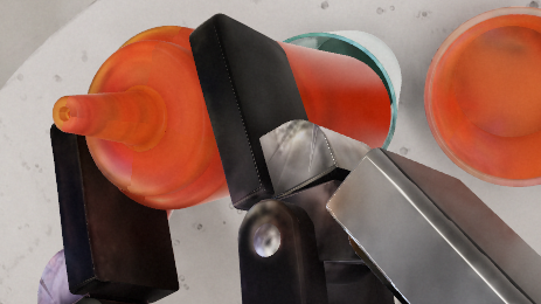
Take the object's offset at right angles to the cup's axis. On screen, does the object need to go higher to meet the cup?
No
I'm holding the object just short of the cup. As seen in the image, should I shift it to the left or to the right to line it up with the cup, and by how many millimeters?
To the left, 7.0 mm
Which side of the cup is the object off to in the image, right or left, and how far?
Right, 7.0 mm
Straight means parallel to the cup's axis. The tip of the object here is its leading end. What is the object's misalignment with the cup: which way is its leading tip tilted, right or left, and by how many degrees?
Right, 9.1 degrees
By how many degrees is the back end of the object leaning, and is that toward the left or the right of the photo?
9.1°, toward the left.
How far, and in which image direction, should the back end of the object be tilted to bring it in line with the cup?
9.1° to the right
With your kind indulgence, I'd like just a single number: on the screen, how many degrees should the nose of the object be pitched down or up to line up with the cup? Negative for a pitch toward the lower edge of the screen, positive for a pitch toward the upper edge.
+5.9°
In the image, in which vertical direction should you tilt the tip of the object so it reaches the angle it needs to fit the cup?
Up
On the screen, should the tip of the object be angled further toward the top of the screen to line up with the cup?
Yes
